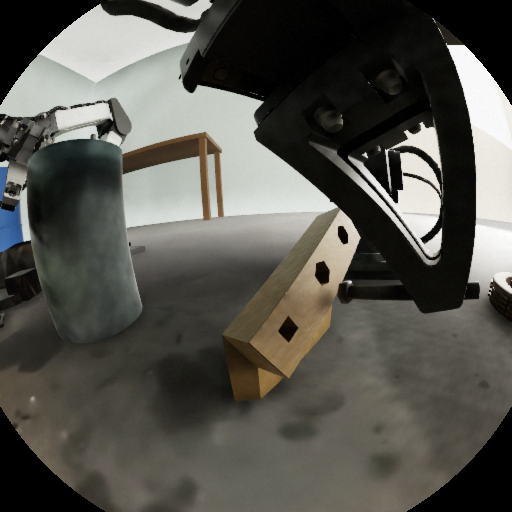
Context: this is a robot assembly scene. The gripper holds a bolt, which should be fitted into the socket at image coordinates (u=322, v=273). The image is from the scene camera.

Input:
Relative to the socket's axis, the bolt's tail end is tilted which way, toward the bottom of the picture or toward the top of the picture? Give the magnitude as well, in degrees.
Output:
Down, 7 degrees
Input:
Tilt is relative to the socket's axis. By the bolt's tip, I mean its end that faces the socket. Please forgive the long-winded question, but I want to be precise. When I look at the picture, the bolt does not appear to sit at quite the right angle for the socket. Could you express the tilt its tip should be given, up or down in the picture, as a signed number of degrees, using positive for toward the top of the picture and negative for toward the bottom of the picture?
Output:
-7°
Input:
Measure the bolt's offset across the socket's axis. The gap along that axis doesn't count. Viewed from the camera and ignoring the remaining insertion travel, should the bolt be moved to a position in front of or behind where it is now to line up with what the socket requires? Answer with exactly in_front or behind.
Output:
in_front
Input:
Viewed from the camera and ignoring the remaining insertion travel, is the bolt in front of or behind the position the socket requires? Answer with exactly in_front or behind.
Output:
behind
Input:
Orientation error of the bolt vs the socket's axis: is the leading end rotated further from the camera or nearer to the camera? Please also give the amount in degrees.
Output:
Nearer, 2 degrees
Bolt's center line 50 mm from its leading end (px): (470,290)
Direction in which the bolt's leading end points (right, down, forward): [-0.59, 0.08, 0.80]
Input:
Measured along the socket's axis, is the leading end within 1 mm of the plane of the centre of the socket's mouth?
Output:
No
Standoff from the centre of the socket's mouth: 4.4 mm
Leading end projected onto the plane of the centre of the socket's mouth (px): (332,292)
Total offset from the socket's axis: 10.1 mm
